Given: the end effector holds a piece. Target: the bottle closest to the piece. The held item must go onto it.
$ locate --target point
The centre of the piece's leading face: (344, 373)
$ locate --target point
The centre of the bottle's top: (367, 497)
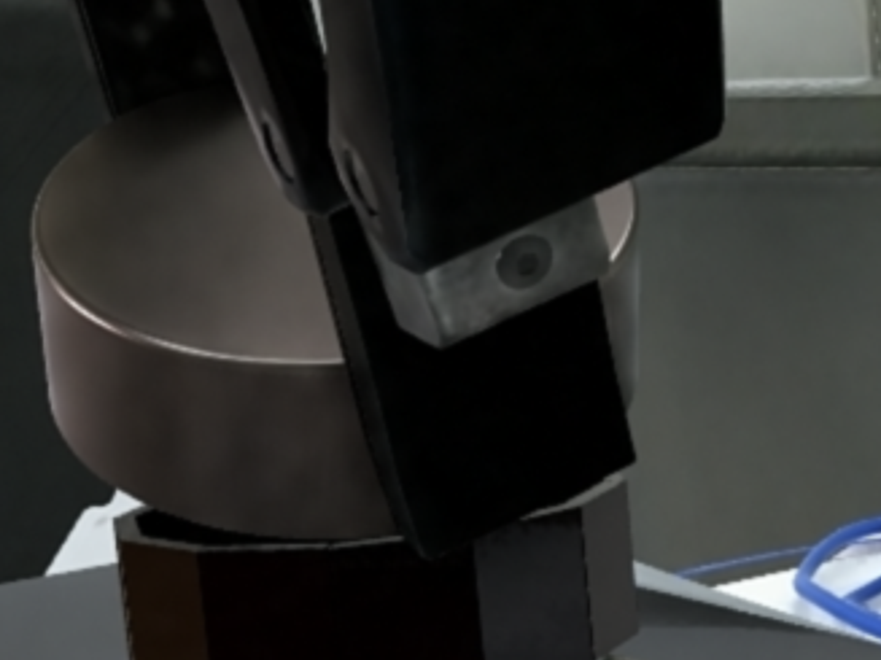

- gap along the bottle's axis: 11.9 mm

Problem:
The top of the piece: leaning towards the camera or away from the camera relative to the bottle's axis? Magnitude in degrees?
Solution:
towards, 25°

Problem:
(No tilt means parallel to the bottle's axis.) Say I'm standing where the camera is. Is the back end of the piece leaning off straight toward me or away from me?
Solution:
Toward
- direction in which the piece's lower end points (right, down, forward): [0.02, 0.80, 0.60]
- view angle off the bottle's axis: 81°

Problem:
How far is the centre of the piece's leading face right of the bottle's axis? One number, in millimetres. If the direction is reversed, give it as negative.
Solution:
-1.0

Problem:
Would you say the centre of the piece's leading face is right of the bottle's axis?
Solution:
no

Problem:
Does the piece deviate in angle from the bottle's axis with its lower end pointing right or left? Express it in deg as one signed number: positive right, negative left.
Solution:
-3

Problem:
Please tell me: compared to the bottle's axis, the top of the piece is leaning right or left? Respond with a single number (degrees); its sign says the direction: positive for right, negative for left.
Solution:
3
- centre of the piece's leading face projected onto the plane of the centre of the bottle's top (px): (357, 498)
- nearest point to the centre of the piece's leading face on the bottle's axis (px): (354, 372)
